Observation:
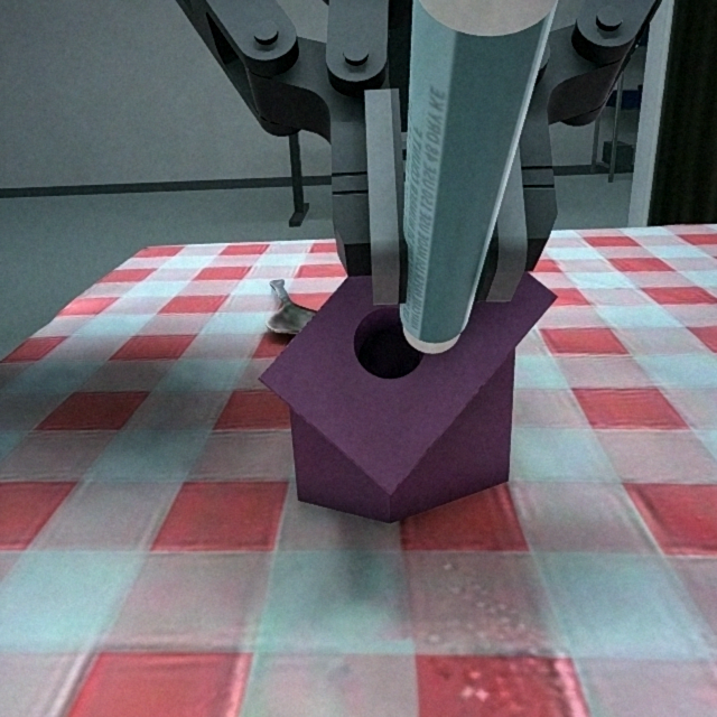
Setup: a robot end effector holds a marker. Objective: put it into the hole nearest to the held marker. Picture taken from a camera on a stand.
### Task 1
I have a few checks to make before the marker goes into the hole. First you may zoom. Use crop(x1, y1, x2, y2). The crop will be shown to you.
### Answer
crop(310, 160, 570, 420)
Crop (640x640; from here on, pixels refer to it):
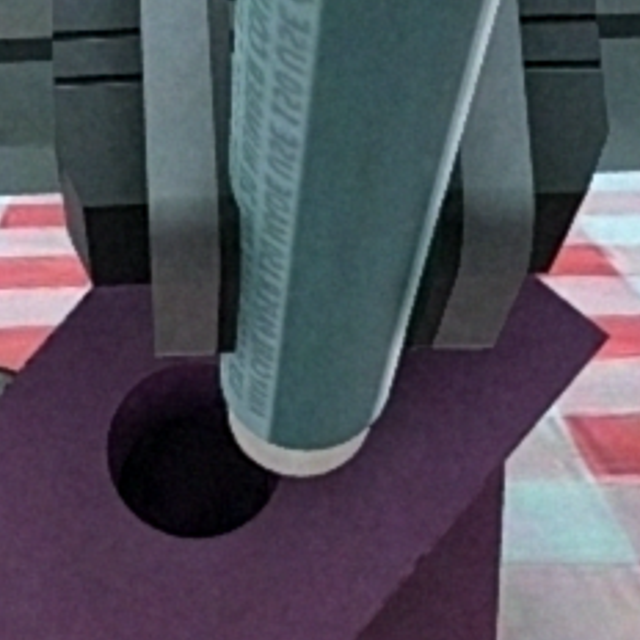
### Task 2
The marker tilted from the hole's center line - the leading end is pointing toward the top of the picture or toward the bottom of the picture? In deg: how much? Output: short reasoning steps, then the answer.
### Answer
Leading end at [298, 414]
50 mm back along its center line: [342, 137]
If it were straight, that would be at [350, 294]
The difference has a component of 162.7 px toward the top of the picture
At about 13.98 px/mm, that's 162.7 / 13.98 = 11.6 mm
Its rear end leans asin(11.6 / 50) = 13° that way, so its leading end points toward the bottom of the picture
Answer: 13° down
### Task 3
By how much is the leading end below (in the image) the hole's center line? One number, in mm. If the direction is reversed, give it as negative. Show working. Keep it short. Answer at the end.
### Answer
Leading end at [298, 414], hole at [195, 450]
Gap along the axis ≈ 7.1 mm
Pushed straight in, it lands at [293, 425]
Its miss has a component of 24.0 px toward the top of the picture
Scale that way ≈ 9.58 px/mm
Offset = 24.0 / 9.58 = 2.5 mm
Answer: -2.5
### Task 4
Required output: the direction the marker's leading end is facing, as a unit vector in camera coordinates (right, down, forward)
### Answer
[0.04, 0.35, 0.94]
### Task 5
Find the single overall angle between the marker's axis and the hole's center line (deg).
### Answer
13
